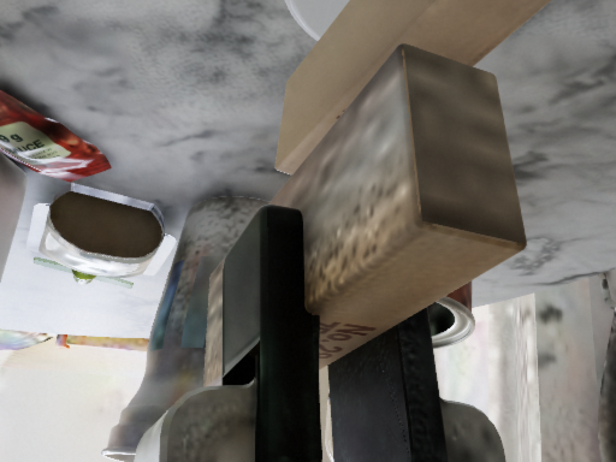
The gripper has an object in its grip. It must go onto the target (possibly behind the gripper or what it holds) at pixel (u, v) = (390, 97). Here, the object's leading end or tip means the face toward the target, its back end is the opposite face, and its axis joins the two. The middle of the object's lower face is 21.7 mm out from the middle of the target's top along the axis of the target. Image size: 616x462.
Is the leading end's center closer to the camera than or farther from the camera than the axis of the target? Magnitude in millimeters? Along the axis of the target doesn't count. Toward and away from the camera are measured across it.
Closer, 0.5 mm

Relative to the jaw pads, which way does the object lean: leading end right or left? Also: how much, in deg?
Right, 2 deg

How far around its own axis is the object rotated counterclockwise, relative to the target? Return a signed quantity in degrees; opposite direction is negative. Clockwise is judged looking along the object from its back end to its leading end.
+1

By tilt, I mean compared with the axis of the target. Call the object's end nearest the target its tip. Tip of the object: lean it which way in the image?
Right

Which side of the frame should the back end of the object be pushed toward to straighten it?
Left

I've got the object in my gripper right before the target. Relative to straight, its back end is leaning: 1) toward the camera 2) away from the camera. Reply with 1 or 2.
1

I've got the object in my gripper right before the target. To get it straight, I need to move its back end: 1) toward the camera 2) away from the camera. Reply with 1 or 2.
2
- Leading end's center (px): [318, 198]
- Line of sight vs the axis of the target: 54 deg
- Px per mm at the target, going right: 5.6
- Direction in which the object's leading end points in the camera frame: [-0.01, -0.89, 0.46]
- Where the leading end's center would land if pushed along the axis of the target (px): [329, 92]
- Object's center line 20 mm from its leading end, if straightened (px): [305, 312]
